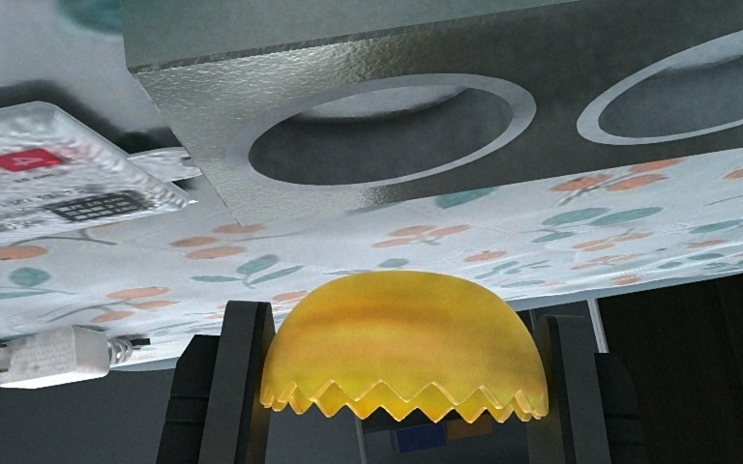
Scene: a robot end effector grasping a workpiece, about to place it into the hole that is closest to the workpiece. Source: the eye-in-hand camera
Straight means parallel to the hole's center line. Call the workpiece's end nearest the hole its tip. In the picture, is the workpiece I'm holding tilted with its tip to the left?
No

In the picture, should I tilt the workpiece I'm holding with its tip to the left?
Yes

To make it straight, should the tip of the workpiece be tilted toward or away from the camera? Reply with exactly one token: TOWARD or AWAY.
TOWARD

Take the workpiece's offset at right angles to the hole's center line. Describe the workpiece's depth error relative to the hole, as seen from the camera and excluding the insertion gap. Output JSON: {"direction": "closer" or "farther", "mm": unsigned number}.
{"direction": "farther", "mm": 2.0}

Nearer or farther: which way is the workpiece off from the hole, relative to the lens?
Farther
